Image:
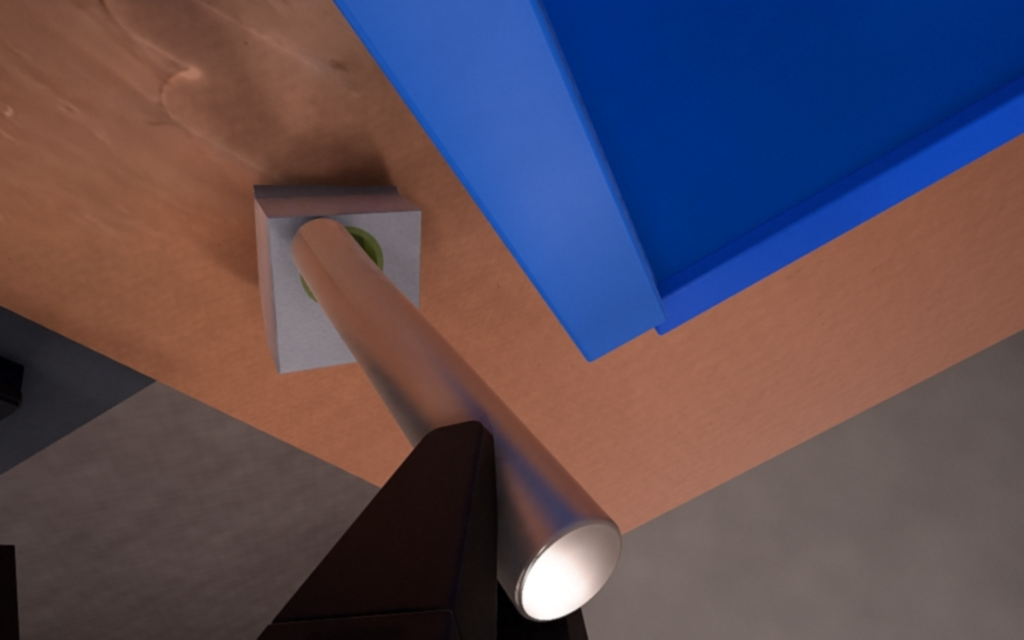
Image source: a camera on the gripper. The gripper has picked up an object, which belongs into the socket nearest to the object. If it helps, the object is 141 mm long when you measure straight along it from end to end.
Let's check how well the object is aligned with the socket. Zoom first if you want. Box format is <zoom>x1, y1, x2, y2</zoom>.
<zoom>230, 170, 440, 380</zoom>
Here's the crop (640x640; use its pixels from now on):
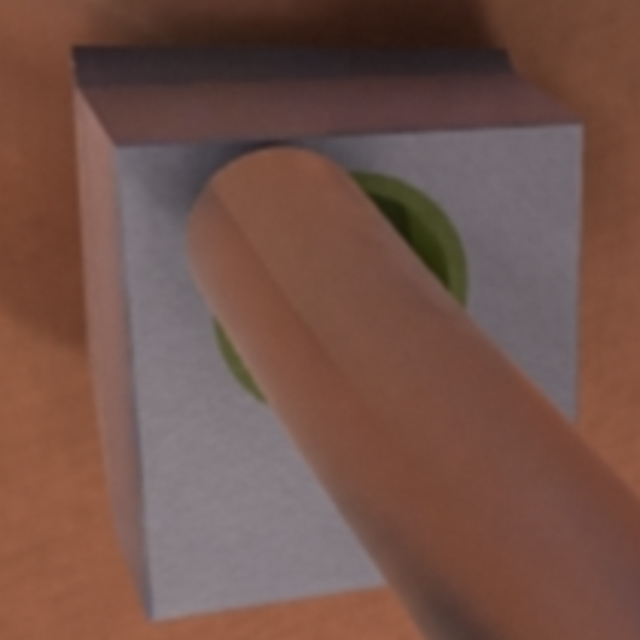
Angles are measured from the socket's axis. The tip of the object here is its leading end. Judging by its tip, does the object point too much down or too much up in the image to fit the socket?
up
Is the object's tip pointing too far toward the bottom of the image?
No
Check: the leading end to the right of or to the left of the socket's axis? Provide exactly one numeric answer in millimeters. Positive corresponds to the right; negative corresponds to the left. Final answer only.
-7.7
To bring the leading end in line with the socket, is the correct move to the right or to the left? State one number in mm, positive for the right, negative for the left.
7.7
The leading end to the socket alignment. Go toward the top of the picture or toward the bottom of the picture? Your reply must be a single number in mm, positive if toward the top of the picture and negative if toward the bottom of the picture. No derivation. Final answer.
-11.2
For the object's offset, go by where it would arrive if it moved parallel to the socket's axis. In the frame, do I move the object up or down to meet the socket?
down
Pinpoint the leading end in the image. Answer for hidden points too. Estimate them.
(273,229)
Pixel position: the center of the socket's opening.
(344,299)
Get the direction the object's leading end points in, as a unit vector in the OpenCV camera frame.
[-0.48, -0.42, 0.77]
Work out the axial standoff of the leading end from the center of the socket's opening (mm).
6.6
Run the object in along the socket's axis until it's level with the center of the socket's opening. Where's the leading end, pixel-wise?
(259,211)
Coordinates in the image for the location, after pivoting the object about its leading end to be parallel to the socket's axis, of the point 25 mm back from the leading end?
(334,309)
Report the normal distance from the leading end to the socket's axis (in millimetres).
13.5
